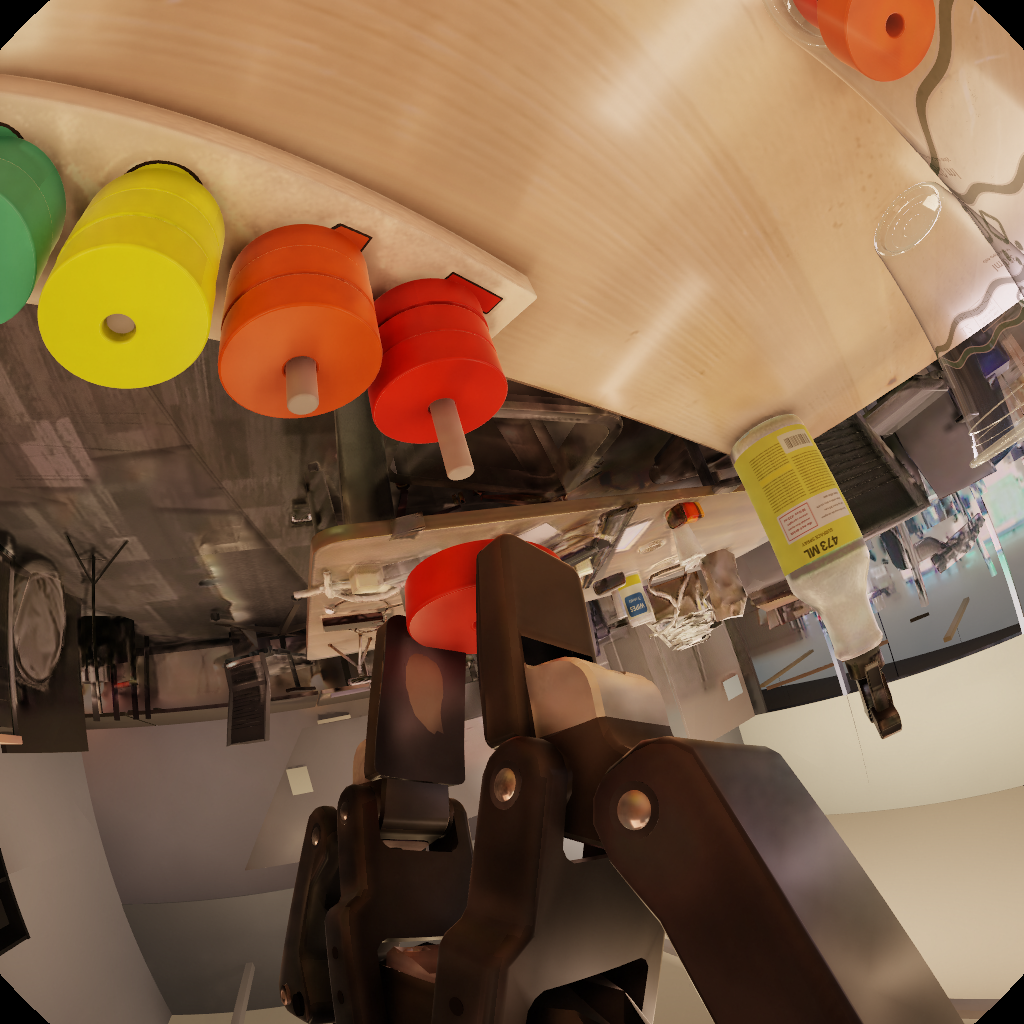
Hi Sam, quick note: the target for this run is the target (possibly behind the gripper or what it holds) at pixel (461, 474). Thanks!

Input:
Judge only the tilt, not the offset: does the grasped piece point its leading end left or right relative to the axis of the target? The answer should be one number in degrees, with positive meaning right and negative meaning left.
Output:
7
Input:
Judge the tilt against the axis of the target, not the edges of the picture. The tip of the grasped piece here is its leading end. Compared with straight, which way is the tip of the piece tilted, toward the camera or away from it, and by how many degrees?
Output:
Away from the camera, 16°
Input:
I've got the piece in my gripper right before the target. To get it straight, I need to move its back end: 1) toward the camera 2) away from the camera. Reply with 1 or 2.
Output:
2
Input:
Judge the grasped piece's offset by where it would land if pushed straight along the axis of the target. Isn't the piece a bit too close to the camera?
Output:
No
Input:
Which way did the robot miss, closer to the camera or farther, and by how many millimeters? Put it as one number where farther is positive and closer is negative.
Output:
+2 mm
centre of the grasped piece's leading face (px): [485, 583]
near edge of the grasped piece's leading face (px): [474, 539]
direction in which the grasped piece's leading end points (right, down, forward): [-0.16, -0.78, 0.60]
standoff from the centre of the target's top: 27 mm
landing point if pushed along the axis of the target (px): [455, 479]
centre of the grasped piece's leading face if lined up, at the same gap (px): [492, 579]
